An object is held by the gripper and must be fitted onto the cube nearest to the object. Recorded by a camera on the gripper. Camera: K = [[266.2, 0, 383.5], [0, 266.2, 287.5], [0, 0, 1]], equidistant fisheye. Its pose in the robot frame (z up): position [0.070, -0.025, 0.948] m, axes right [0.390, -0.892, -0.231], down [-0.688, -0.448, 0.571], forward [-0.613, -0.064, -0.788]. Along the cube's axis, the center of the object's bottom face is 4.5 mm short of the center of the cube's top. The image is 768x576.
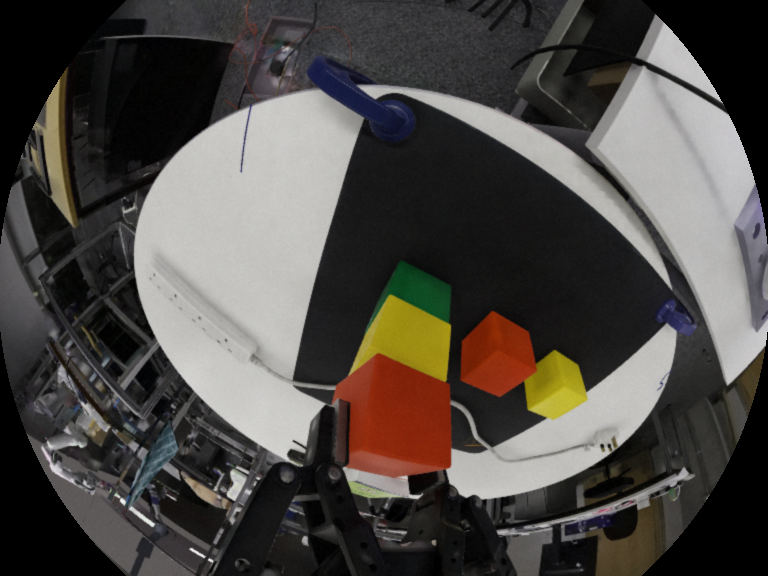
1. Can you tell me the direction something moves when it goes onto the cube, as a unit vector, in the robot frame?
[0.00, 0.00, -1.00]
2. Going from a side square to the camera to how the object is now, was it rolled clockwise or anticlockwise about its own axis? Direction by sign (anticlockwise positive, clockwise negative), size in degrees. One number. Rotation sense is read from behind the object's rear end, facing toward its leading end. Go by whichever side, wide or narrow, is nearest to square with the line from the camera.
-31.6
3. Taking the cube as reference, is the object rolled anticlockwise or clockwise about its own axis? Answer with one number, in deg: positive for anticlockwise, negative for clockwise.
-10.5
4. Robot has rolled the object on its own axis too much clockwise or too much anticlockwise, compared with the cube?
clockwise
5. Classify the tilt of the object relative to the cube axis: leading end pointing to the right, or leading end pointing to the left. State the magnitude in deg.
Left, 7.6 degrees
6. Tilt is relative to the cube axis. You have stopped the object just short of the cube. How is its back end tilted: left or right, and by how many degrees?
Right, 7.6°
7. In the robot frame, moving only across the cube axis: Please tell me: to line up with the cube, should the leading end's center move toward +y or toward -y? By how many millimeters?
-y, 2.4 mm
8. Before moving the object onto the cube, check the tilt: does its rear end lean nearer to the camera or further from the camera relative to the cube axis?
Further
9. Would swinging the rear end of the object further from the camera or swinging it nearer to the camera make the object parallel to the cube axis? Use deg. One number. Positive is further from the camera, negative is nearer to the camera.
-4.0
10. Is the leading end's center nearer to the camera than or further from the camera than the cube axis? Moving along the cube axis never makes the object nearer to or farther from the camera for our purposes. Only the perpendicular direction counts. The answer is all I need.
Nearer
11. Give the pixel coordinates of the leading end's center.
(390, 385)
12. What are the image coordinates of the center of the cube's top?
(391, 385)
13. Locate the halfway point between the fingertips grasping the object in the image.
(379, 419)
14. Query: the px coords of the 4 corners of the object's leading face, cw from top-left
(335, 384), (377, 350), (451, 383), (400, 408)
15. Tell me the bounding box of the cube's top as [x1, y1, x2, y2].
[344, 347, 447, 412]
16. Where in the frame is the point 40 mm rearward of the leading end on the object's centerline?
(383, 450)
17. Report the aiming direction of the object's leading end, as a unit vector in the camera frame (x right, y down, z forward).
[0.11, -0.65, 0.75]
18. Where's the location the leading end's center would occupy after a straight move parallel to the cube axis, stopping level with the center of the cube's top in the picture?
(392, 379)
